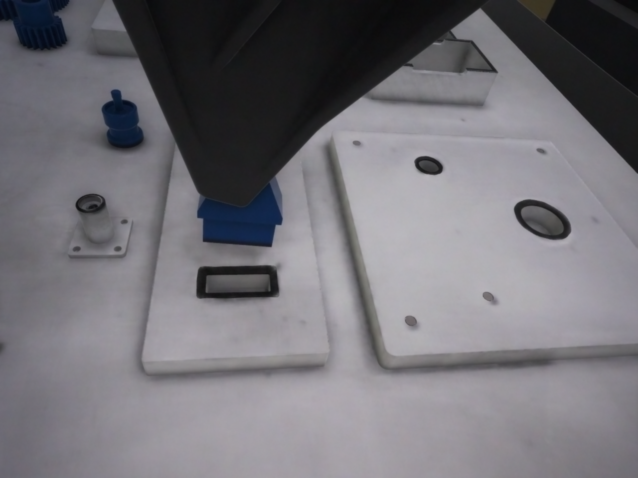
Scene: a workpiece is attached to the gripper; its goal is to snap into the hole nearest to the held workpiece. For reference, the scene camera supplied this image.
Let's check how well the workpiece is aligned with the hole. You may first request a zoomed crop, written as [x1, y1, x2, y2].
[150, 180, 300, 330]
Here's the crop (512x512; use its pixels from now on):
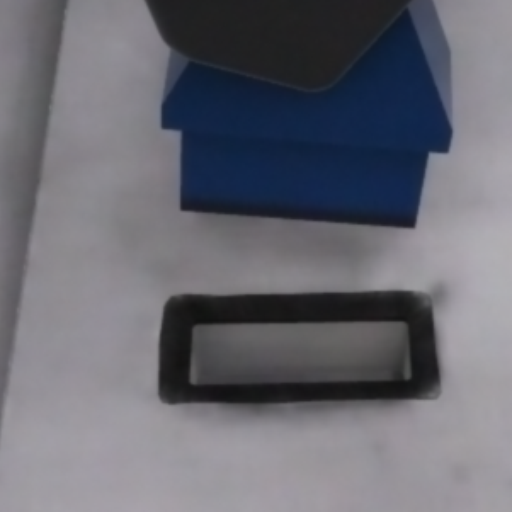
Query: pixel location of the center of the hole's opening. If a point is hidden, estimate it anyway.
(301, 349)
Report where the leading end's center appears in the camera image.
(301, 190)
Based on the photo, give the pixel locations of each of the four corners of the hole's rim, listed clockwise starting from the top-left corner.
(192, 318), (408, 315), (412, 380), (188, 385)
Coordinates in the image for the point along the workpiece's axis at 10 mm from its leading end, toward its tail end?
(310, 98)
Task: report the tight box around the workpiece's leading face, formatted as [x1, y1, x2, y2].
[180, 152, 415, 228]
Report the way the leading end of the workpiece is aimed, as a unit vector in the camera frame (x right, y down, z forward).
[-0.20, 0.67, 0.71]
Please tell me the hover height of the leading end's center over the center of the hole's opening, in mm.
20.3
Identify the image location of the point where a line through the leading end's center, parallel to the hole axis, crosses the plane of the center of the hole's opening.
(301, 344)
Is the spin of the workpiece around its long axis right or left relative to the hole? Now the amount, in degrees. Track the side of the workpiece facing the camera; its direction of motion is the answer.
2.8° left
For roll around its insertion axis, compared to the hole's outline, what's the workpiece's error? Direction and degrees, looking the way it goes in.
Clockwise 2.8°
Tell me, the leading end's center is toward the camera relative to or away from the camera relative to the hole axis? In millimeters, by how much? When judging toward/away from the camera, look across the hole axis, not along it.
0.5 mm away
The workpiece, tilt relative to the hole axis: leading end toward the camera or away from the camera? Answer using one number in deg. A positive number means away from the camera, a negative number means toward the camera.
-0.2
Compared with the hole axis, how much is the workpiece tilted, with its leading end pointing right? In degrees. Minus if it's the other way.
-3.8
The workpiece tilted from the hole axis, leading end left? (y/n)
yes
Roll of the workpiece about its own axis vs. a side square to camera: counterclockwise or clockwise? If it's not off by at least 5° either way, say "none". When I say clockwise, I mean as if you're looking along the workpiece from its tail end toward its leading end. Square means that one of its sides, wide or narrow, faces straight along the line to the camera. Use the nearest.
none
